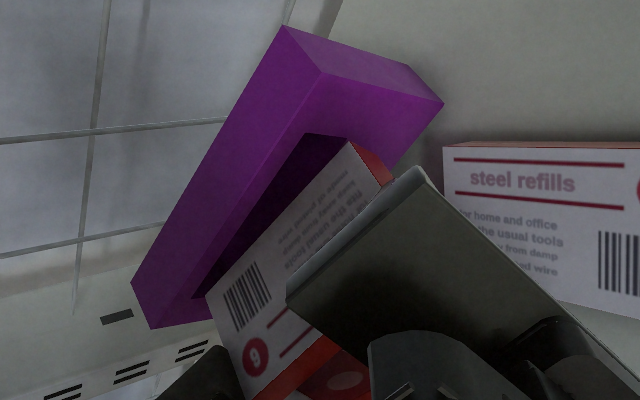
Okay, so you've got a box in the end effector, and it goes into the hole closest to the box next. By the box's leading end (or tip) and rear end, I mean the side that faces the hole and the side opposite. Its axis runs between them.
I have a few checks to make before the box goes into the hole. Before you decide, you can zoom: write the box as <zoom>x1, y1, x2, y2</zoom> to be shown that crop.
<zoom>150, 20, 470, 340</zoom>
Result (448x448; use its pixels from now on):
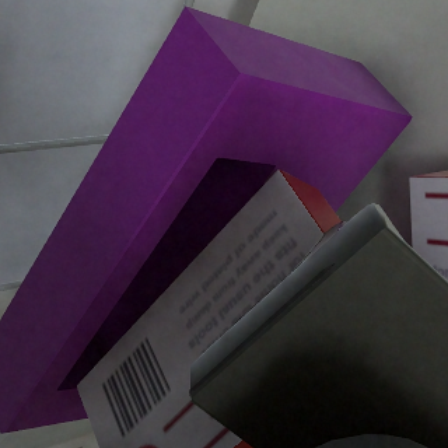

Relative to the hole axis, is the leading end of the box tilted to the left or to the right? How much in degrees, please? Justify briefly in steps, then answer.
Leading end at [191, 291]
10 mm back along its center line: [210, 327]
If it were straight, that would be at [215, 328]
The difference has a component of 3.7 px to the left
At about 5.03 px/mm, that's 3.7 / 5.03 = 0.7 mm
Its rear end leans asin(0.7 / 10) = 4° that way, so its leading end points to the right
So: Right, 4°

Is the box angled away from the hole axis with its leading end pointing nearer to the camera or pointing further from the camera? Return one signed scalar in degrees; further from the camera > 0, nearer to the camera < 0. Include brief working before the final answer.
If it were straight, the box would be seen about 62° from end-on
It's seen about 55° from end-on
Its rear end leans 62 - 55 = 7° nearer to the camera, so its leading end points further from the camera
So: 7

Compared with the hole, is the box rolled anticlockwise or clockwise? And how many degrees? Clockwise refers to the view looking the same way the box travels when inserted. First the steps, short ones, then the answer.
Across its leading end, its midline runs from [98, 389] to [298, 178]
Matched to the hole, that would run from [120, 390] to [278, 170]
So it's rolled about 10° clockwise
So: Clockwise, 10°
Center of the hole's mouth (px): [159, 285]
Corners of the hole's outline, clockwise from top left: [217, 157], [276, 165], [115, 382], [55, 391]
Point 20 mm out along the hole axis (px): [205, 361]
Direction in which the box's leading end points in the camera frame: [-0.41, -0.70, 0.58]
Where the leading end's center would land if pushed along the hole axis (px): [180, 273]
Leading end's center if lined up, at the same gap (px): [169, 303]
